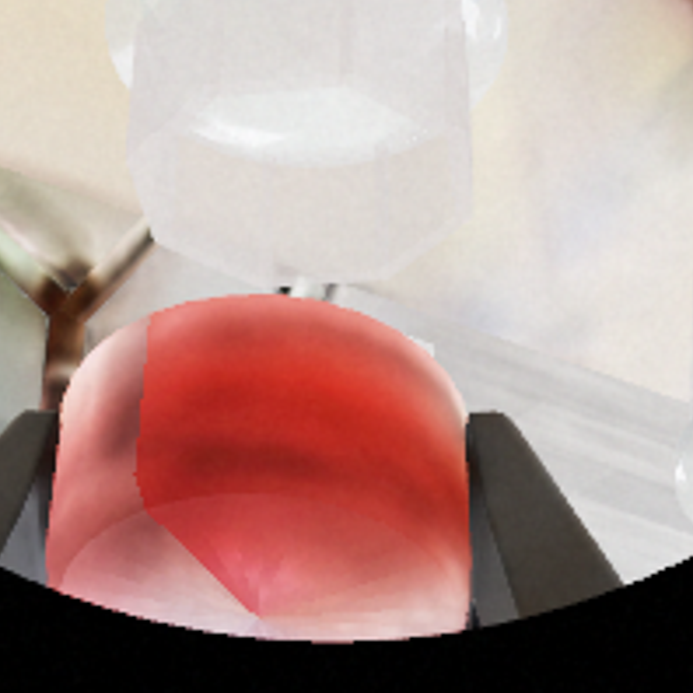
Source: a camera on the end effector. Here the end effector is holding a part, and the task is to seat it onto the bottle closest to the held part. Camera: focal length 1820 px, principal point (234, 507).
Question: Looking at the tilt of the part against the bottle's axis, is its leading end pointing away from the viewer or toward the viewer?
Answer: away

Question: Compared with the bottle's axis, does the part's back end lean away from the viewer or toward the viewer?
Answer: toward

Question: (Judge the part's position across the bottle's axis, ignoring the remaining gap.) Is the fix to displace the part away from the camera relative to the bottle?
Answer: No

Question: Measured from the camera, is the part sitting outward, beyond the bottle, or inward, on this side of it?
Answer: Outward

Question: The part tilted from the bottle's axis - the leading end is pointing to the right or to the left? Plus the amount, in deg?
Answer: left, 0.3°

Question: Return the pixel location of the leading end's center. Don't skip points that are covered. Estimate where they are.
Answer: (264, 439)

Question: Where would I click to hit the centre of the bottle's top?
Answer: (300, 189)

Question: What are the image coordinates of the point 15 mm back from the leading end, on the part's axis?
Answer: (260, 594)

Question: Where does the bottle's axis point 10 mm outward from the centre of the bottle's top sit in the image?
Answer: (298, 299)

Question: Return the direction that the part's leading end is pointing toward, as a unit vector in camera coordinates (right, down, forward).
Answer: [0.03, -0.79, 0.61]

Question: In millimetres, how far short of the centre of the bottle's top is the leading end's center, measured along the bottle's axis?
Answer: 14.2 mm

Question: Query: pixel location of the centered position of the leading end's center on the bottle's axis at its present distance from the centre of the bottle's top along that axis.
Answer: (297, 347)

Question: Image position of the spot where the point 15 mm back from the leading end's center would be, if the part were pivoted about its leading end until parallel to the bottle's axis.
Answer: (259, 612)

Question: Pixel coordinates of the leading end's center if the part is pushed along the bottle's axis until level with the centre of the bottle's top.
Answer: (269, 290)
